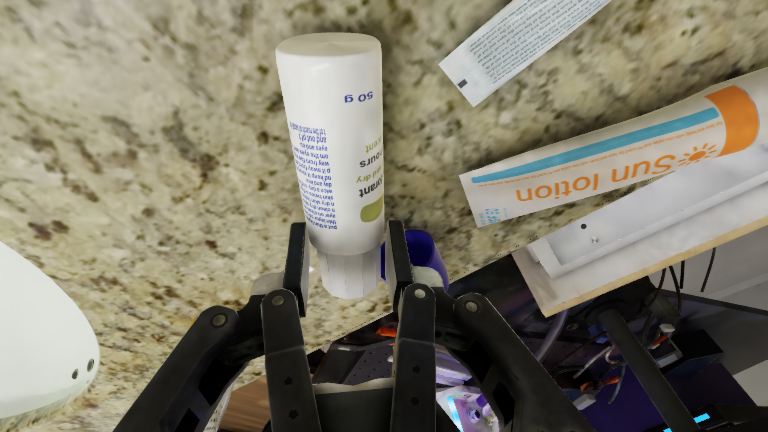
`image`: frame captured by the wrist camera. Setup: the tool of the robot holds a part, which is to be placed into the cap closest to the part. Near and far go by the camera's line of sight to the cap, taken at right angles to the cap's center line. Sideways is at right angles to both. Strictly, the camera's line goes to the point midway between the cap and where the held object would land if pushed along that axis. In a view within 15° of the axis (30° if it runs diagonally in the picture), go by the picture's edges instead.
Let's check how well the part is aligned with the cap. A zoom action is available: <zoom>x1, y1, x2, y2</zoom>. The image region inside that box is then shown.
<zoom>130, 80, 480, 430</zoom>
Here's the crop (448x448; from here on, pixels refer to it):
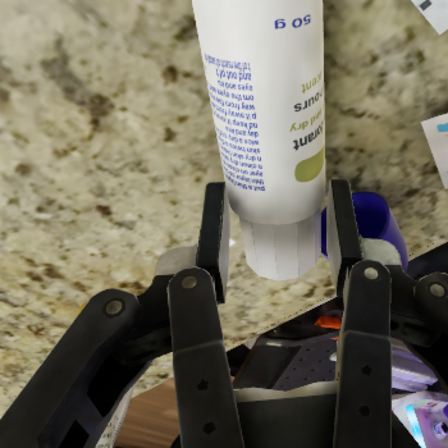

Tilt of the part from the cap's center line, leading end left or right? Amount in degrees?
left, 23°

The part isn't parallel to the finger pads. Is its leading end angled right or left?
right

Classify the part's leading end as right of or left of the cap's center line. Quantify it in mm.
left, 31.4 mm

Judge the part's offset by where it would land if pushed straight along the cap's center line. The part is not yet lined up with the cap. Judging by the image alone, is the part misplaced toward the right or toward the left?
Toward the left
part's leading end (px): (283, 250)
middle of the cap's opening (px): (351, 222)
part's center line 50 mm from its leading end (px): (274, 156)
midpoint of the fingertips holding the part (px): (277, 197)
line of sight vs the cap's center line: 43°
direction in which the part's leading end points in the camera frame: [0.00, 0.78, 0.62]
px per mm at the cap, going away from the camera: 1.6
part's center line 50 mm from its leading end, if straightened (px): (219, 173)
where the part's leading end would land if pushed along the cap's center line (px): (295, 264)
